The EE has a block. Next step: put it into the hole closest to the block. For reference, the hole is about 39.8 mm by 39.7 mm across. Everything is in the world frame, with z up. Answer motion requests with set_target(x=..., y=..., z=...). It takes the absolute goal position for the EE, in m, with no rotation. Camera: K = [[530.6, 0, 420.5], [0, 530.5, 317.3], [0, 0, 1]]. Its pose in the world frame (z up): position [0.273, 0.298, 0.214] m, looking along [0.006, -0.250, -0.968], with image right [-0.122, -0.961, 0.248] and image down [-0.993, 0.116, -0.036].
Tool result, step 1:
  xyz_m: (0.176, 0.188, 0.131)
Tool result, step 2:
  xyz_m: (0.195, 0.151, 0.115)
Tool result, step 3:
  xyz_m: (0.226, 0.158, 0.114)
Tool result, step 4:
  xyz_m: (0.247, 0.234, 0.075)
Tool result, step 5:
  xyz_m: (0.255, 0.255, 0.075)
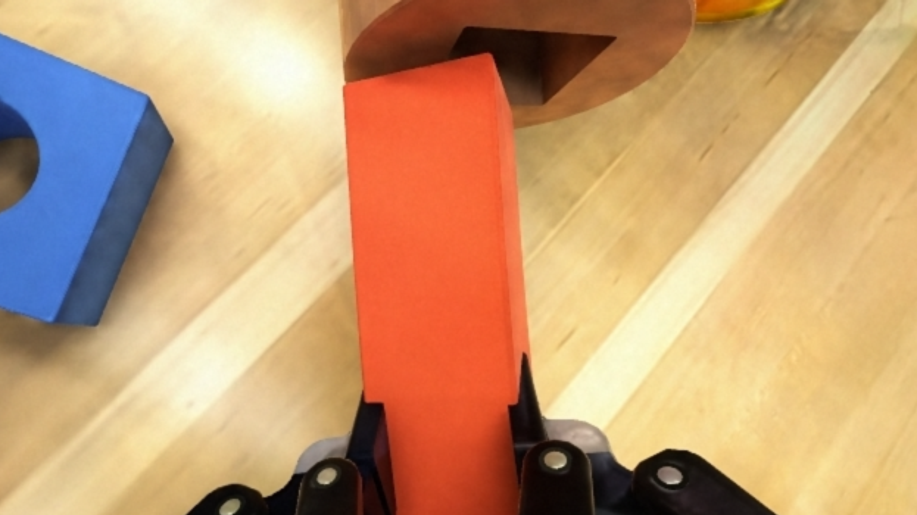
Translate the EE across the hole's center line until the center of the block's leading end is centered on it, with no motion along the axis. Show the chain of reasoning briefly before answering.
Now at (0.255, 0.255, 0.075)
Move by (-0.001, -0.021, 0.004)
x: 0.255 - 0.001 = 0.254
y: 0.255 - 0.021 = 0.234
z: 0.075 + 0.004 = 0.079
Final answer: set_target(x=0.254, y=0.234, z=0.079)

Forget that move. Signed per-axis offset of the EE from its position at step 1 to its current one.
(0.079, 0.067, -0.056)

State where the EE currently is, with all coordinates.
(0.255, 0.255, 0.075)
